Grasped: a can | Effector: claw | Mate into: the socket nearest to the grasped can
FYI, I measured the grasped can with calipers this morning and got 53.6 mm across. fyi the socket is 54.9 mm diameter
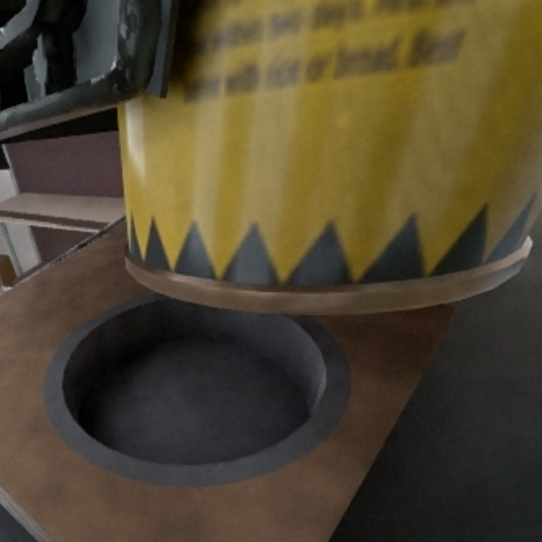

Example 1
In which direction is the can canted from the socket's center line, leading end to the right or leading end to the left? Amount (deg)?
0.4° left
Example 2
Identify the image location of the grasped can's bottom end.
(291, 249)
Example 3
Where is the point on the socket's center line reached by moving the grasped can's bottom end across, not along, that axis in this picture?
(182, 255)
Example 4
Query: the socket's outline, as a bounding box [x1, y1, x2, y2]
[61, 296, 325, 464]
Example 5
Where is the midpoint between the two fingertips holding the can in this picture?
(373, 2)
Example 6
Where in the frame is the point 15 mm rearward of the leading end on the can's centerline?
(311, 132)
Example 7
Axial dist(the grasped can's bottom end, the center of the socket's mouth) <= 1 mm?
no
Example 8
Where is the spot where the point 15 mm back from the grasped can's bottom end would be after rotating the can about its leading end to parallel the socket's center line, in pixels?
(313, 134)
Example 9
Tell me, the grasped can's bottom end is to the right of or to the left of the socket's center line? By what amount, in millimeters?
17.5 mm right
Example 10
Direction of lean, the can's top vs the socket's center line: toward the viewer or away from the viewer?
away
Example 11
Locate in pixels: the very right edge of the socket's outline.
(325, 365)
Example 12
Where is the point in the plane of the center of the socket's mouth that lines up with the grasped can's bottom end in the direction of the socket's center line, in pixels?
(271, 363)
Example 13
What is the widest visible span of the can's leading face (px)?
394
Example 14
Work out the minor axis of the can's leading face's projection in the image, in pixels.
101
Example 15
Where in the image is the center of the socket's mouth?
(185, 361)
